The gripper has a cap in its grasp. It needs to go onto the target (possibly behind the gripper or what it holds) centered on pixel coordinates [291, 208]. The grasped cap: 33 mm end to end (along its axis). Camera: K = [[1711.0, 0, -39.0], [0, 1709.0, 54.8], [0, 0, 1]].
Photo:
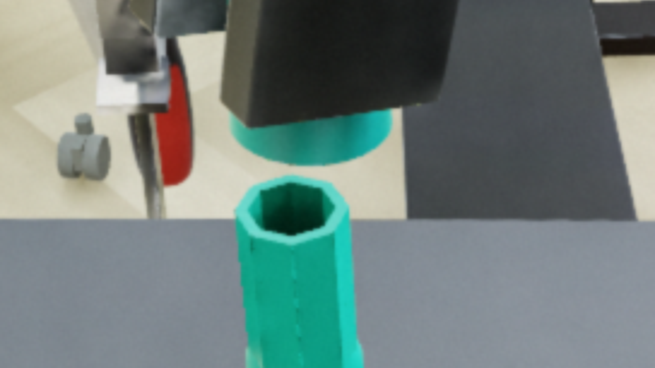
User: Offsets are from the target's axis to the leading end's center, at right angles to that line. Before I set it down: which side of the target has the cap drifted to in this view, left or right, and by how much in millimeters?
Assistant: Right, 2.6 millimeters
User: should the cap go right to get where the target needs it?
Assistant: no
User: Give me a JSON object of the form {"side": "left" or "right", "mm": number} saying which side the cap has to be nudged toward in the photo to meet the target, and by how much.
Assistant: {"side": "left", "mm": 2.6}
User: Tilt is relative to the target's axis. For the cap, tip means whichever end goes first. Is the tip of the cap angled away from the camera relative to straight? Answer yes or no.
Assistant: no
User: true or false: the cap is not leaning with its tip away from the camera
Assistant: true
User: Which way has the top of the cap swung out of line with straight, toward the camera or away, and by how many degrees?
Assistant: Away from the camera, 3°
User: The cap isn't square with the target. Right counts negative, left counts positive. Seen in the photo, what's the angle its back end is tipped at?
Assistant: -3°
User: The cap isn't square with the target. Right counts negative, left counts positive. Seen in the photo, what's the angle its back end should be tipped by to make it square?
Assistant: 3°
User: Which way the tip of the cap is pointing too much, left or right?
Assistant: It points too much to the left.
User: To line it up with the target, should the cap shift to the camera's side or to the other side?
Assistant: the other side
